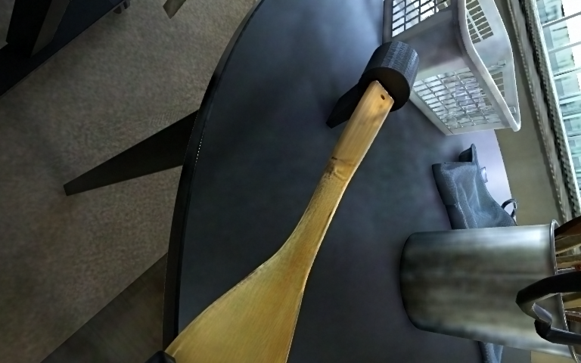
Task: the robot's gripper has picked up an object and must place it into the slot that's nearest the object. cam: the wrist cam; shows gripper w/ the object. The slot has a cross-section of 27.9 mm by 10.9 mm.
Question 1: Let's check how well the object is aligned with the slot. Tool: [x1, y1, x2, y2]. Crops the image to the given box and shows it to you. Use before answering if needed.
[300, 60, 430, 190]
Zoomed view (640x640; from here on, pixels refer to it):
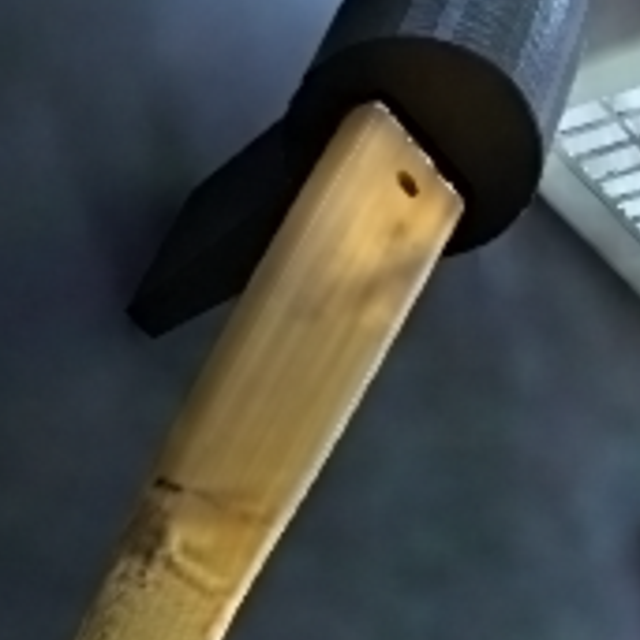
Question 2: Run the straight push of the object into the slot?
Not yet. Swing the object's back end 2.3 degrees to the right and 4.3 degrees further from the camera, pivoting on its leading end. Then push it straight in.
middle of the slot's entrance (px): (407, 155)
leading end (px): (406, 159)
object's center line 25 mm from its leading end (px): (368, 231)
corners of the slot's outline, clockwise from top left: (334, 115), (381, 83), (481, 195), (432, 223)
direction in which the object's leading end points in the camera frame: [0.43, -0.66, 0.62]
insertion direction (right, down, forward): [0.40, -0.72, 0.56]
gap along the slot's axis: 1.1 mm
